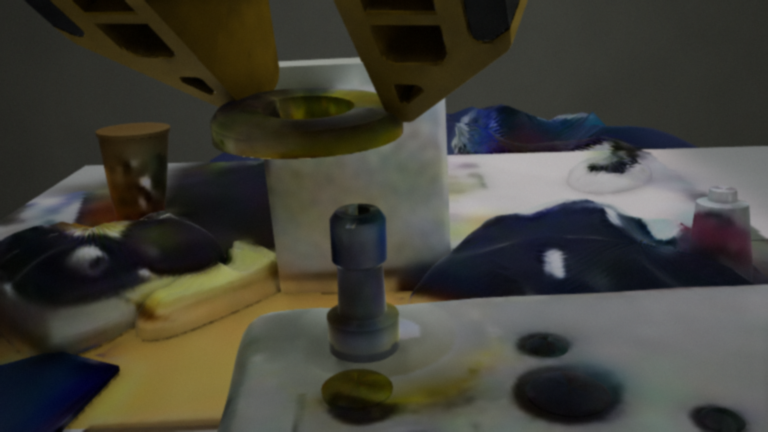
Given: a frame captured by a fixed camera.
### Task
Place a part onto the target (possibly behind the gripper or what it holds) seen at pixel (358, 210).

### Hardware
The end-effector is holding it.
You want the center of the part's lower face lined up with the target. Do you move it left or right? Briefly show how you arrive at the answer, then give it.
Lower end at (308, 134), target at (358, 210)
Gap along the axis ≈ 15.1 mm
Pushed straight on, it lands at (312, 209)
Its miss has a component of 45.2 px left
Scale that way ≈ 5.06 px/mm
Offset = 45.2 / 5.06 = 8.9 mm
Answer: Right
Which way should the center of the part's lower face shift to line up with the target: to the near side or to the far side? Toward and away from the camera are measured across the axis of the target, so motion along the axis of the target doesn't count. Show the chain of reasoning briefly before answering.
Lower end at (308, 134), target at (358, 210)
Gap along the axis ≈ 15.1 mm
Pushed straight on, it lands at (312, 209)
Its miss has a component of 3.3 px to the far side
Scale that way ≈ 1.49 px/mm
Offset = 3.3 / 1.49 = 2.2 mm
Answer: Near side
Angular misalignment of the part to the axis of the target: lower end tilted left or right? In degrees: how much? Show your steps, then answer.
Lower end at (308, 134)
10 mm back along its center line: (304, 83)
If it were straight, that would be at (305, 82)
The difference has a component of 0.5 px left
At about 5.32 px/mm, that's 0.5 / 5.32 = 0.1 mm
Its tail end leans asin(0.1 / 10) = 1° that way, so its lower end points right
Answer: Right, 1°
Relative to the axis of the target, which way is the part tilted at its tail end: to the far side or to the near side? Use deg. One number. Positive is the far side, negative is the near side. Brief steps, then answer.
Lower end at (308, 134)
10 mm back along its center line: (304, 83)
If it were straight, that would be at (305, 82)
The difference has a component of 0.2 px to the near side
At about 0.71 px/mm, that's 0.2 / 0.71 = 0.3 mm
Its tail end leans asin(0.3 / 10) = 2° that way, so its lower end points to the far side
Answer: -2
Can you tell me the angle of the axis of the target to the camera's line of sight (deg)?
73°
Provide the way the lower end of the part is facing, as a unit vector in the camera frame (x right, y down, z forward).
[0.03, 0.94, 0.34]
